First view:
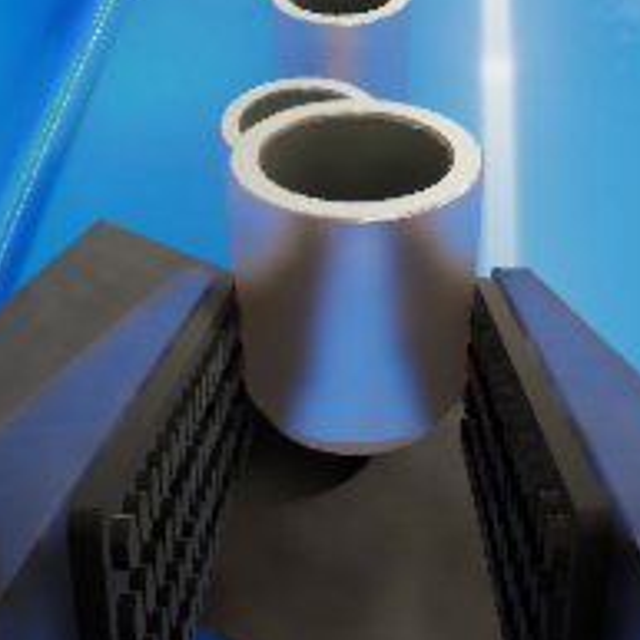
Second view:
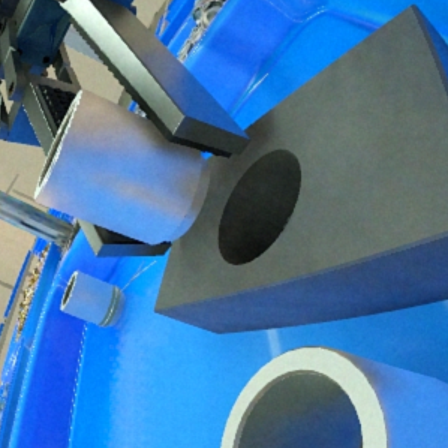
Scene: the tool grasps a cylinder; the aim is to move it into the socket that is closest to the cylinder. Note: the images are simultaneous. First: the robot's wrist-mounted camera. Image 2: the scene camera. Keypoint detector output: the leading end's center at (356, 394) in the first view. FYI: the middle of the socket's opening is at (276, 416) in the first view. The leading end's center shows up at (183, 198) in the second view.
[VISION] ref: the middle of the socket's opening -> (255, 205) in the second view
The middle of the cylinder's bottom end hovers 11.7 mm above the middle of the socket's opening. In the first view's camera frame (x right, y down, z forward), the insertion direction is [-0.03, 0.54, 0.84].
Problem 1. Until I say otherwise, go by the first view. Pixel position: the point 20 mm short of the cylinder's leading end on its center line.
(355, 246)
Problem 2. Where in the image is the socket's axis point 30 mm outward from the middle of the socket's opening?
(261, 229)
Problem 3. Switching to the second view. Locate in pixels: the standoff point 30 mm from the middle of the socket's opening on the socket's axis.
(131, 137)
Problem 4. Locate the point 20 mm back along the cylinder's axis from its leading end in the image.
(103, 164)
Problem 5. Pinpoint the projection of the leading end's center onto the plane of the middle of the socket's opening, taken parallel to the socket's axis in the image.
(223, 218)
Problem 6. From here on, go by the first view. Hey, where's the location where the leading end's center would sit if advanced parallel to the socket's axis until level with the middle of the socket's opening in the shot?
(356, 459)
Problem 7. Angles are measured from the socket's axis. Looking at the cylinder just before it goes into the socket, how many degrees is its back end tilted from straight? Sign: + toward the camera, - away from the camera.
-7°
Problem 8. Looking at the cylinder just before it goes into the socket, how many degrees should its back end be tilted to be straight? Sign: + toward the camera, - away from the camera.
+7°
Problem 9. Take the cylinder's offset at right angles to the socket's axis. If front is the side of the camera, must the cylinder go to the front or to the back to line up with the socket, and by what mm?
To the back, 7.8 mm.
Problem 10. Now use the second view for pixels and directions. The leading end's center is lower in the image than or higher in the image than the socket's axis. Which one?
lower
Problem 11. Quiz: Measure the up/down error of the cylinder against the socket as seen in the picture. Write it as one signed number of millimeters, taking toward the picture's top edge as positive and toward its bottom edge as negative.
-6.2 mm
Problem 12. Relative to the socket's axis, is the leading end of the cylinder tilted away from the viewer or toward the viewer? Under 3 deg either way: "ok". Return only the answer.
away
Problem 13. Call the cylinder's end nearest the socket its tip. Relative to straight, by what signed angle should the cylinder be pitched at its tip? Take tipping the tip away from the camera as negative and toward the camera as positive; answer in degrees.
+6°
